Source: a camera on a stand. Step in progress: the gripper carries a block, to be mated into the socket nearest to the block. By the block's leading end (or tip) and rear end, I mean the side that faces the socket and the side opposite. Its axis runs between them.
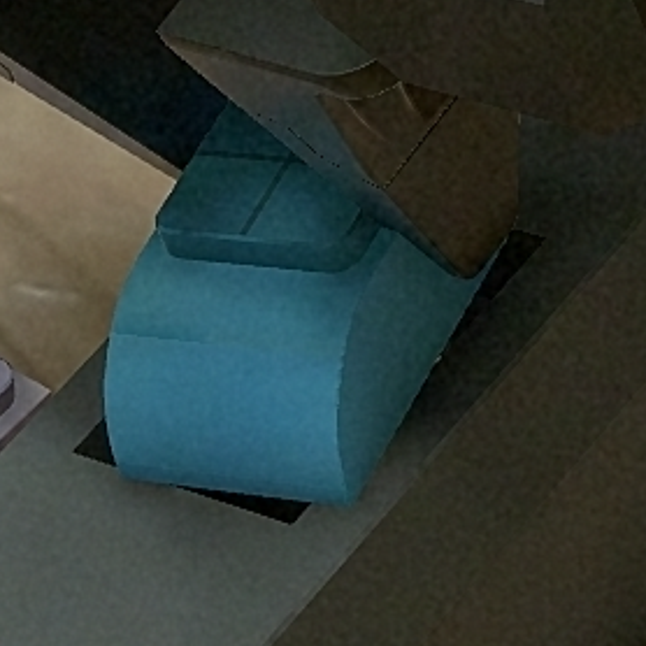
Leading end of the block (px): (320, 351)
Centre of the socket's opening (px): (309, 345)
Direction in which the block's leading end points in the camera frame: [0.31, 0.71, 0.63]
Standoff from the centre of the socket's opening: 1.0 mm
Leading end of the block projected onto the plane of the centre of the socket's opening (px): (322, 357)
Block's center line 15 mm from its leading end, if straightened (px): (281, 258)

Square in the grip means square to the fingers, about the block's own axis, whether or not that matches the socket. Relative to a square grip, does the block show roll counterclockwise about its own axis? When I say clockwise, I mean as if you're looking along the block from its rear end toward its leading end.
Yes

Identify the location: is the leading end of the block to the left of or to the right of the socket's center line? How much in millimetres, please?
0.9 mm right

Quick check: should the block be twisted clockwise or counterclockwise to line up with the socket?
clockwise

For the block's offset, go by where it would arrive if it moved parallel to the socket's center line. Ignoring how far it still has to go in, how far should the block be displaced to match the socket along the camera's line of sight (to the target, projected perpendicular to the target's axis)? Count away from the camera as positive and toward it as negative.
+3.2 mm

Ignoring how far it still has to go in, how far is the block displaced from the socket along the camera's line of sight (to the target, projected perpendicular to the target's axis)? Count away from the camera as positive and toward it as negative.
-3.2 mm

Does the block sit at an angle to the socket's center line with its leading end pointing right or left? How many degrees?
0.2° left

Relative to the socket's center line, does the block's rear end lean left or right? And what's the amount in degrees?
0.2° right

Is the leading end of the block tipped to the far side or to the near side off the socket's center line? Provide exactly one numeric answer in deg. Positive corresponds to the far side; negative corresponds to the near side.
1.2

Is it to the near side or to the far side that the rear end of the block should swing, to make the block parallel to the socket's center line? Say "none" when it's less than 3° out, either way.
none
